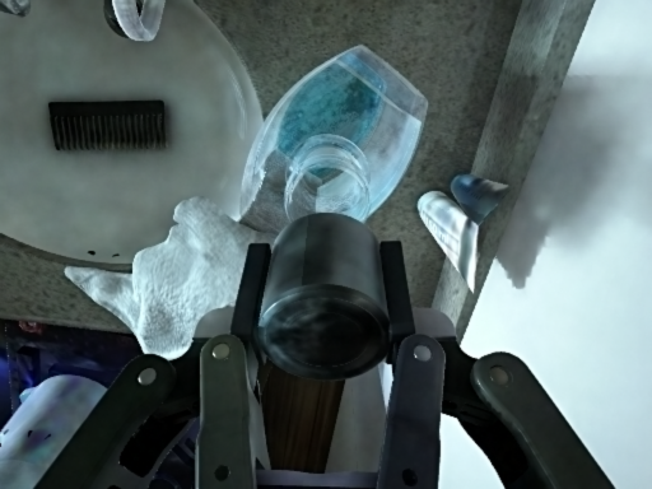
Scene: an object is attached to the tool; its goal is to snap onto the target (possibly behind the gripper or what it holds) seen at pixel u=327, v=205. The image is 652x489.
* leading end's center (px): (327, 258)
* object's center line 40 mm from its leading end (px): (324, 336)
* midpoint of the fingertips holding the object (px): (326, 256)
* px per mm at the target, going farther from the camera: 2.3
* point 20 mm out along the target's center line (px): (327, 224)
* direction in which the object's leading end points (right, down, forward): [0.02, -0.56, 0.83]
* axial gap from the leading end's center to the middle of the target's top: 14 mm
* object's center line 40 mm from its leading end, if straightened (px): (326, 322)
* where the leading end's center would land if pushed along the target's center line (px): (327, 243)
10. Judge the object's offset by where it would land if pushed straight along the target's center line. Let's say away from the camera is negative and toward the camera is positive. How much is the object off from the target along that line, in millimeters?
-17 mm
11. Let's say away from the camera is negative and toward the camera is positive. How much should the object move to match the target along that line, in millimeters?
+17 mm
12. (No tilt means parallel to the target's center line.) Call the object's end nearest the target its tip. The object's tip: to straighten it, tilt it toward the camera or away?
Away, by 8°.
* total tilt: 8 degrees
